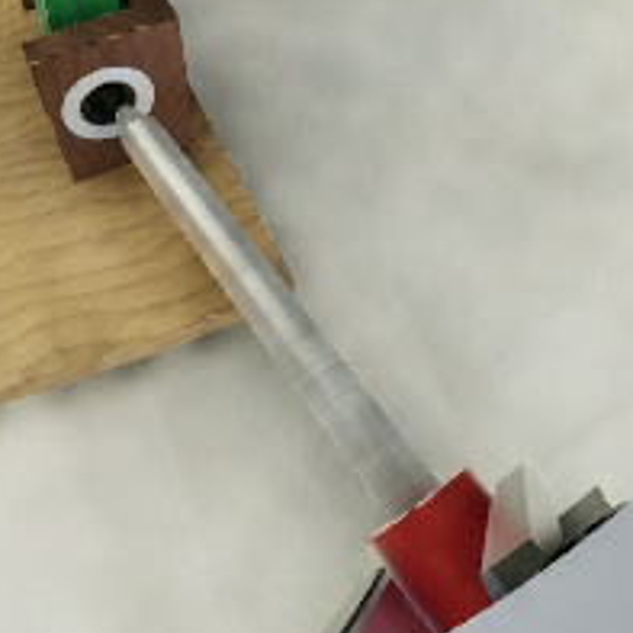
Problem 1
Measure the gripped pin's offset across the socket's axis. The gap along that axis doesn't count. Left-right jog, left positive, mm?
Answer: 2.5 mm

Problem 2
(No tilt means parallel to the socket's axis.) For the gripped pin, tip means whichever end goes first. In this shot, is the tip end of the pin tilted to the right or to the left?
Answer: It's tilted to the left.

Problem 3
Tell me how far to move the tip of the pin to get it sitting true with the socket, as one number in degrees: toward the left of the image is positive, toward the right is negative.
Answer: -10°
